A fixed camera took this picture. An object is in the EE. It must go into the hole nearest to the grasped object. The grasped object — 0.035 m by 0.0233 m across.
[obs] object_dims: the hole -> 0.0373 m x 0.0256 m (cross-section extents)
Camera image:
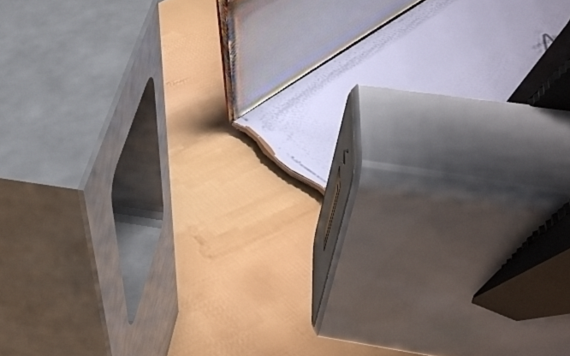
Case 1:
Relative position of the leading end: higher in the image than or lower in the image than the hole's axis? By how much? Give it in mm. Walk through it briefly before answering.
Leading end at (329, 211), hole at (141, 205)
Gap along the axis ≈ 29.1 mm
Pushed straight in, it lands at (143, 184)
Its miss has a component of 20.4 px toward the top of the picture
Scale that way ≈ 6.17 px/mm
Offset = 20.4 / 6.17 = 3.3 mm
Final answer: 3.3 mm higher

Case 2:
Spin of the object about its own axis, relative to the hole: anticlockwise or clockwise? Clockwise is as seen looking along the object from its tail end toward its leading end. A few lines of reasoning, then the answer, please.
Across its leading end, its midline runs from (310, 290) to (352, 118)
Matched to the hole, that would run from (310, 278) to (353, 130)
So it's rolled about 8° clockwise
Final answer: Clockwise

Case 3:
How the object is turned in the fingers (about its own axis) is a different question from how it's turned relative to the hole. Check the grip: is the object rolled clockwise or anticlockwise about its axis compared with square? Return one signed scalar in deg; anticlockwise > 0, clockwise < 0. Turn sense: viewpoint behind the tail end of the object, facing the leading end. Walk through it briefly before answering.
Across its leading end, its midline runs from (310, 290) to (352, 118)
Square in the fingers, that would run from (310, 278) to (353, 129)
So it's rolled about 8° clockwise
Final answer: -8

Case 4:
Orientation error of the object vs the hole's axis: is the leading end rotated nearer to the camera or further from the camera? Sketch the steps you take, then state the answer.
Leading end at (329, 211)
20 mm back along its center line: (468, 231)
If it were straight, that would be at (472, 231)
The difference has a component of 2.5 px further from the camera
At about 1.08 px/mm, that's 2.5 / 1.08 = 2.3 mm
Its tail end leans asin(2.3 / 20) = 7° that way, so its leading end points nearer to the camera
Final answer: Nearer
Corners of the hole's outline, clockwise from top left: (152, 66), (164, 219), (130, 334), (109, 185)
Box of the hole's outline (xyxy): [109, 66, 164, 334]
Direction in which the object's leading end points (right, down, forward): [-0.97, -0.14, 0.18]
